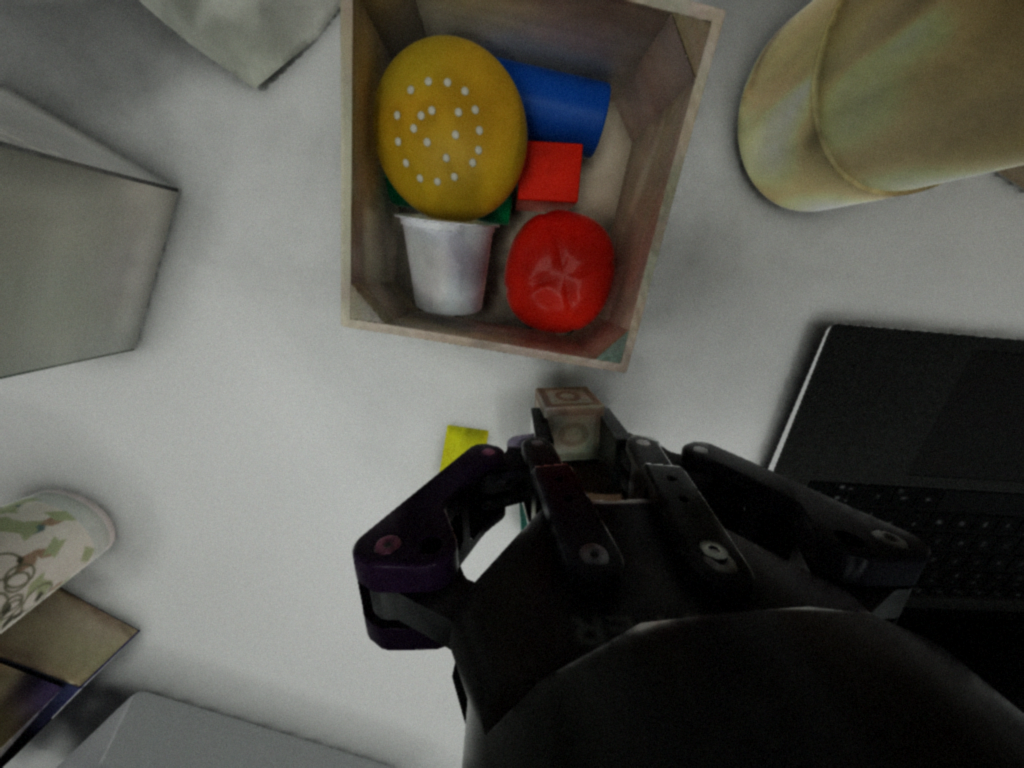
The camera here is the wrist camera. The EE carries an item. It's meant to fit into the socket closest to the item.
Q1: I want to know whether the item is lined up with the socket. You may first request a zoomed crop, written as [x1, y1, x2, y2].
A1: [480, 370, 670, 560]
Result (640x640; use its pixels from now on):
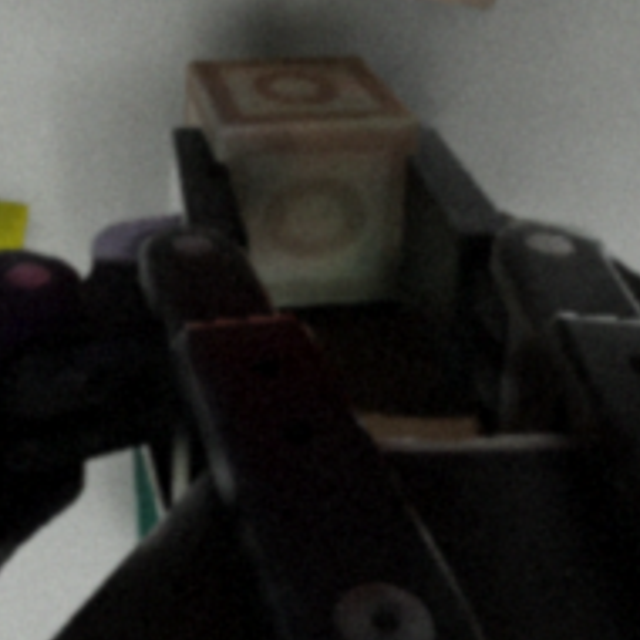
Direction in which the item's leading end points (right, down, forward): [0.01, 0.95, 0.32]
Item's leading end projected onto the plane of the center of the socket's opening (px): (286, 271)
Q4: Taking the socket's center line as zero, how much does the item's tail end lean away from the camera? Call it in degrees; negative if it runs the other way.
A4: 0
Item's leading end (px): (286, 258)
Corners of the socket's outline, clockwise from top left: (270, 229), (445, 228), (505, 327), (299, 328)
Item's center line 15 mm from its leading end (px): (291, 172)
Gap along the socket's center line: 2.4 mm
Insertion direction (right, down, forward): [0.00, 0.95, 0.32]
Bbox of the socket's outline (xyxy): [270, 228, 505, 328]
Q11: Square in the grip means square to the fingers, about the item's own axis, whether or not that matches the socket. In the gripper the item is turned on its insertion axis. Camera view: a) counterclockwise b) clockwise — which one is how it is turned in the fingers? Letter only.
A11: a
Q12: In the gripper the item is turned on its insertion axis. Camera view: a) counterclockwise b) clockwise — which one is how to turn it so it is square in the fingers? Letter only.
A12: b
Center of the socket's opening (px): (378, 274)
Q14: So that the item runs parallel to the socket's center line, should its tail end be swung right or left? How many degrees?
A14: 0°
